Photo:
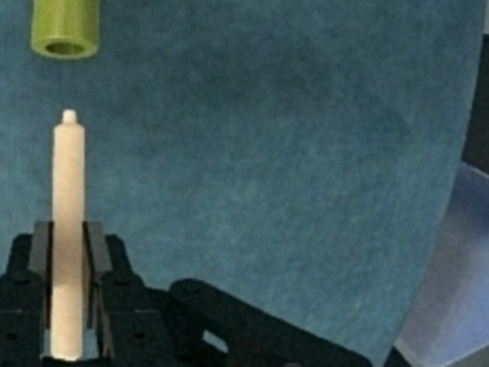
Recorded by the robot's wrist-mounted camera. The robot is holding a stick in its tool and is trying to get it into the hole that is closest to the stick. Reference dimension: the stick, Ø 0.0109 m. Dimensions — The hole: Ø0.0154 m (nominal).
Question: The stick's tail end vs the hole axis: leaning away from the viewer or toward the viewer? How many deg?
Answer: 0°

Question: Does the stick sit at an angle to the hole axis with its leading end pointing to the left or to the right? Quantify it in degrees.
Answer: Left, 1°

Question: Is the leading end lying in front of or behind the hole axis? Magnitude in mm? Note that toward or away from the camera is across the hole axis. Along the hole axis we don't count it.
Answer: Unclear from this view: somewhere between 11.0 mm in front and 1.0 mm behind. I'd look again from closer, or from another side.

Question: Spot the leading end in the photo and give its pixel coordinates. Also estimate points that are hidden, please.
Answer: [69, 110]

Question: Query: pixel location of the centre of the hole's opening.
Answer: [64, 48]

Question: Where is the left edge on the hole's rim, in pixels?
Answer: [44, 48]

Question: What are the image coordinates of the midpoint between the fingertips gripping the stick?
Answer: [67, 253]

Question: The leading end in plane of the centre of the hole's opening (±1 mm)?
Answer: No

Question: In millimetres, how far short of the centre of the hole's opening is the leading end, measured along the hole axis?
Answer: 25.6 mm

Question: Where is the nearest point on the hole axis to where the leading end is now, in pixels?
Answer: [61, 112]

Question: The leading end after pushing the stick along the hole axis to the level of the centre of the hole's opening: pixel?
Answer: [72, 44]
